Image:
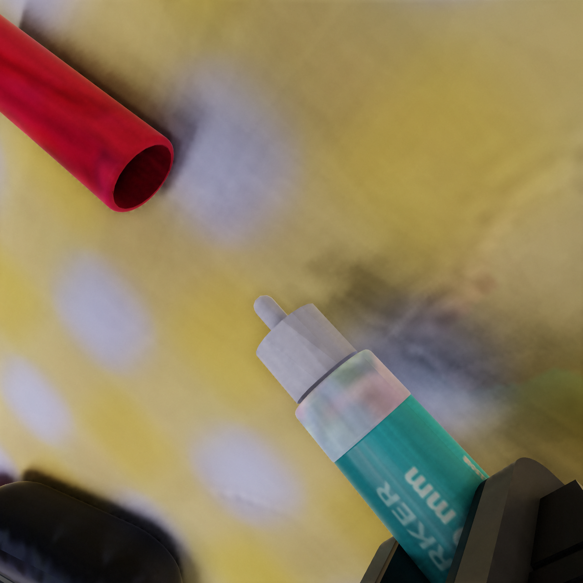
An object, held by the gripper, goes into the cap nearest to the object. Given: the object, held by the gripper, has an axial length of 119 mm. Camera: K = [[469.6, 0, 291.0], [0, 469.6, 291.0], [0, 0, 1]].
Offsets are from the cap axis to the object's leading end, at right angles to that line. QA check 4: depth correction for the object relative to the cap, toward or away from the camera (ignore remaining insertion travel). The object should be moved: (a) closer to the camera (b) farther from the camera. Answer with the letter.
b
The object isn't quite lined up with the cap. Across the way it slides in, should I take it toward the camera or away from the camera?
away
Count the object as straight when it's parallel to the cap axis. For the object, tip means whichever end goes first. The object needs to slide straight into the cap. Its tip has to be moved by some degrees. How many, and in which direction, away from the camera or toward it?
11 degrees, toward the camera.
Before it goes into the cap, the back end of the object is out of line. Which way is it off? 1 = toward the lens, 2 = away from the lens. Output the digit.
1
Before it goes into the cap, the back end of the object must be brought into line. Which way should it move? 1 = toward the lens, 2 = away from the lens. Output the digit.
2
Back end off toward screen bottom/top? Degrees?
Toward screen bottom, 9°
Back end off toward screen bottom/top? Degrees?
Toward screen bottom, 9°
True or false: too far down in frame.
True
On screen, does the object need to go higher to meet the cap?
Yes
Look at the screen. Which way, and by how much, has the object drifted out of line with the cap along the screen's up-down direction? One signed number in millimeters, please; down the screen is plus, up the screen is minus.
+3.8 mm
